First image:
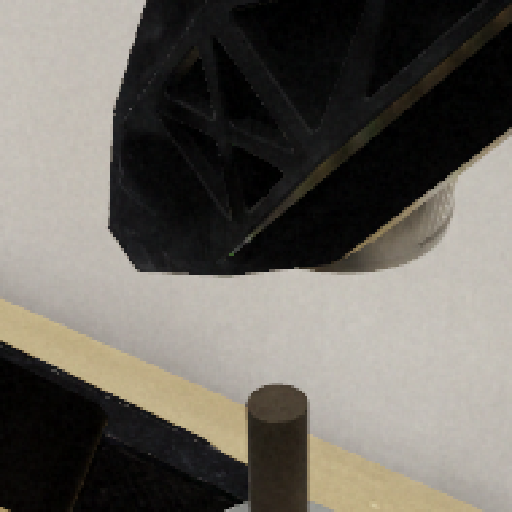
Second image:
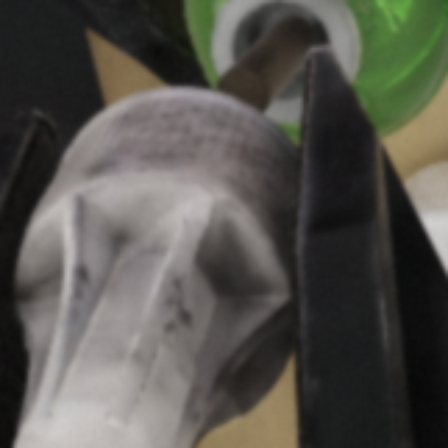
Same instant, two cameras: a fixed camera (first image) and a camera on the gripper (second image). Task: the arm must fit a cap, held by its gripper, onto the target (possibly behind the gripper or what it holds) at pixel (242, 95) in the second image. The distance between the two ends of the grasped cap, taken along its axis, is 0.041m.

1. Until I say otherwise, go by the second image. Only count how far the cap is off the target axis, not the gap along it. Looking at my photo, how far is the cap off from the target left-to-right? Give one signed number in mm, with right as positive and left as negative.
+1.5 mm
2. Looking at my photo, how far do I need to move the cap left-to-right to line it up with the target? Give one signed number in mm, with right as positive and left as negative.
-1.5 mm
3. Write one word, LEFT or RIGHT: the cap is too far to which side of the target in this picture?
RIGHT
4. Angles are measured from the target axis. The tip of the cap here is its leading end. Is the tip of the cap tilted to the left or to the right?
The tip is tilted to the left.
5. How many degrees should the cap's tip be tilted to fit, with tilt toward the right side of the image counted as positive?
6°
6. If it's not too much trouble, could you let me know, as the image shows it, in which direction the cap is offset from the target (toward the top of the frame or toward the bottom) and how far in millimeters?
Toward the bottom of the frame, 4.5 mm
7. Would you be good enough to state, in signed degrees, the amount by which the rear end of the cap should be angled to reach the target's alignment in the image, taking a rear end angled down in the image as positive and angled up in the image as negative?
-7°
